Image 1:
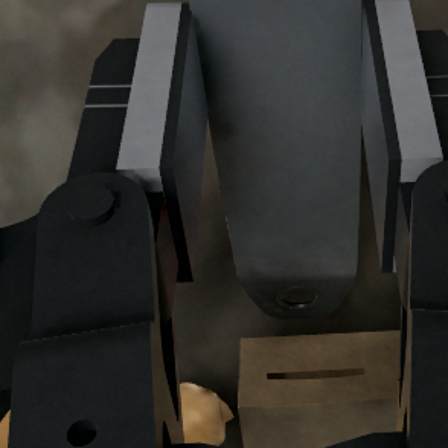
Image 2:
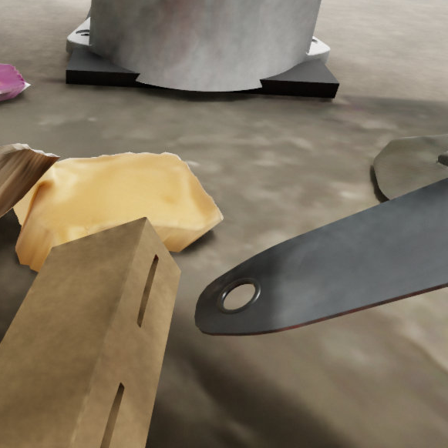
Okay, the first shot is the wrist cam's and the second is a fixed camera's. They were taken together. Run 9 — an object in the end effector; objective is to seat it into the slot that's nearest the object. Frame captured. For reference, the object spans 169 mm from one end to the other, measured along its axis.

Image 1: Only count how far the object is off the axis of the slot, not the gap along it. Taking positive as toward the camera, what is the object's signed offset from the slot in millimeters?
-12 mm
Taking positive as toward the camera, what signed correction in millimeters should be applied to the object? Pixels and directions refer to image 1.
+12 mm
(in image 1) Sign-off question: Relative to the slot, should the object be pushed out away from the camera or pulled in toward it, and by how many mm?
In toward the camera, 12 mm
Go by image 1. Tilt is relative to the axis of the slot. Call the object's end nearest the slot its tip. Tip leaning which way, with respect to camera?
Away from the camera.
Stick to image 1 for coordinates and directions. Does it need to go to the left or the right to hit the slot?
right
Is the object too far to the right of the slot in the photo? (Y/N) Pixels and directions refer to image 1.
N
